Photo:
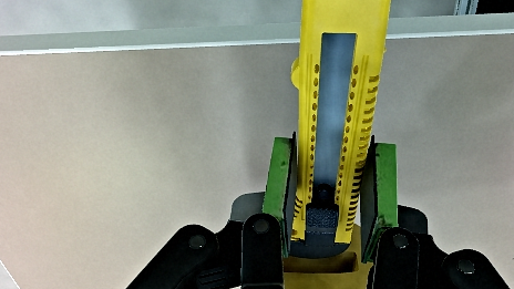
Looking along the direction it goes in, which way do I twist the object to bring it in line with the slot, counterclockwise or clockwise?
Twist it 4° counterclockwise.
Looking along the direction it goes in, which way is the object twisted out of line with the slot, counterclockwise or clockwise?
It's twisted 4° clockwise out of line.
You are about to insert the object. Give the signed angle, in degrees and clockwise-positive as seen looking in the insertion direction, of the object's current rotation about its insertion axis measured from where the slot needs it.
+4°
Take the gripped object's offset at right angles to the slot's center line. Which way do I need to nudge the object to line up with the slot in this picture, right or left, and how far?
Right, 3.8 mm
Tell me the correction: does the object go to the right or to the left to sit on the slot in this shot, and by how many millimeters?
To the right, 3.8 millimeters
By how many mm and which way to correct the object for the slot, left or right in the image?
3.8 mm right
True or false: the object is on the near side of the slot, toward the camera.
False
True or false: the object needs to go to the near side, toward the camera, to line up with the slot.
True
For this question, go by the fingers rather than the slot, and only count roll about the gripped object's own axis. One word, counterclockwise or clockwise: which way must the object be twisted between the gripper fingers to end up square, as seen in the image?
clockwise
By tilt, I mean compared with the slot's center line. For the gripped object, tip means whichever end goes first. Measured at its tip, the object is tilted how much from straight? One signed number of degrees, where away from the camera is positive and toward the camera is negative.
+14°
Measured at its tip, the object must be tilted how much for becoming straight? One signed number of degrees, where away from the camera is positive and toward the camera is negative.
-14°
